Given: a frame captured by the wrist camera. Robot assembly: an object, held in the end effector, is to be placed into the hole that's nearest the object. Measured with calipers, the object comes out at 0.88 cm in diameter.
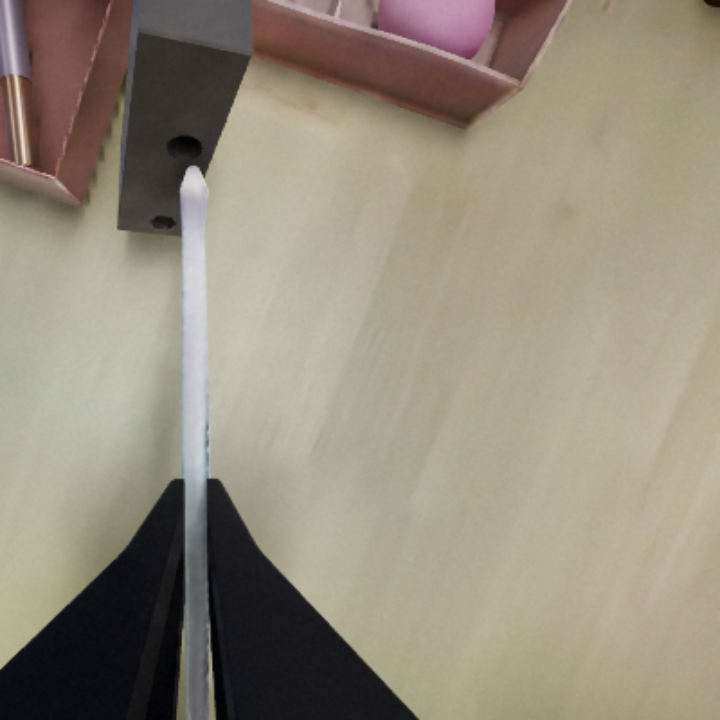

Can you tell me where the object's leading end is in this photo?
[193, 170]

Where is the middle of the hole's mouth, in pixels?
[184, 148]

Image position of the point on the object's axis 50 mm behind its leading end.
[194, 318]

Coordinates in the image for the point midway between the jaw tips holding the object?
[196, 498]

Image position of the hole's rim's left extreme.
[166, 148]

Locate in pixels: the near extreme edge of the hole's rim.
[184, 135]

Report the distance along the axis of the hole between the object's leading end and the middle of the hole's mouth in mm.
2.4 mm

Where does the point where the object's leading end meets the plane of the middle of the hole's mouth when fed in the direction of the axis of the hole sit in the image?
[193, 163]

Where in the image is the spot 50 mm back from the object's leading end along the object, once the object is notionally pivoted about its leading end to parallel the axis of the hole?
[194, 322]

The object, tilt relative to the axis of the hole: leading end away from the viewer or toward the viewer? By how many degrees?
away, 4°

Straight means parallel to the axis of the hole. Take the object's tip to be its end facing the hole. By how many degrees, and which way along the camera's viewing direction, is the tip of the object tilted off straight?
4° away from the camera

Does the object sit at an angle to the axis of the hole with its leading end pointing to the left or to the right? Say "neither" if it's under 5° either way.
neither

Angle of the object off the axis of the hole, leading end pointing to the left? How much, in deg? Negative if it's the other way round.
0

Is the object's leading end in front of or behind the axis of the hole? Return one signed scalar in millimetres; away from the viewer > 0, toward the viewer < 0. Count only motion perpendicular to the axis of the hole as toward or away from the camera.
6.8

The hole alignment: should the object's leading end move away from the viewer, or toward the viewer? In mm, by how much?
toward, 6.8 mm
